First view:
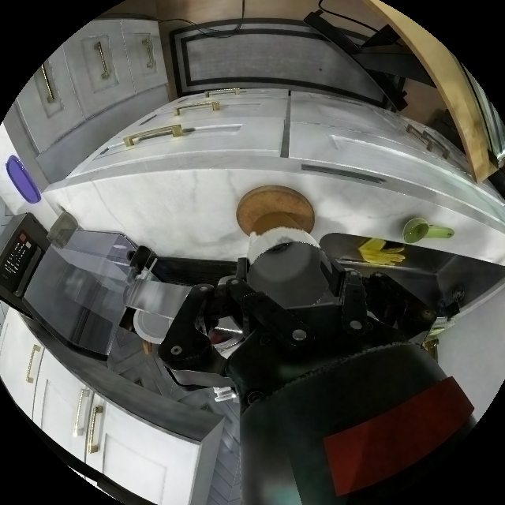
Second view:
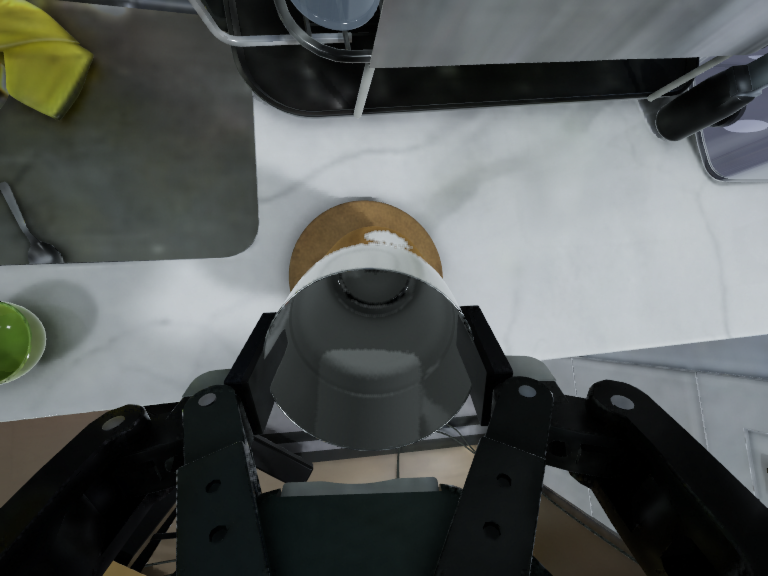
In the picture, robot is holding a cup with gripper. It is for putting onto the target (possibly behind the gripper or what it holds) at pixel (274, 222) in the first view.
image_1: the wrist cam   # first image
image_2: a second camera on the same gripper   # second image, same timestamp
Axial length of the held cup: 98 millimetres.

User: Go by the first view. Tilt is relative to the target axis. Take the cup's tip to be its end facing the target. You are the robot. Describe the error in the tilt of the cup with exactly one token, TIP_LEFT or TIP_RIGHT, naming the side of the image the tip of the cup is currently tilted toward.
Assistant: TIP_LEFT
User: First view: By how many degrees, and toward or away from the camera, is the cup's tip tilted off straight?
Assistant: 28 degrees, away from the camera.
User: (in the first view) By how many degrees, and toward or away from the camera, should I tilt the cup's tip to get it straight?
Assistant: 28 degrees, toward the camera.
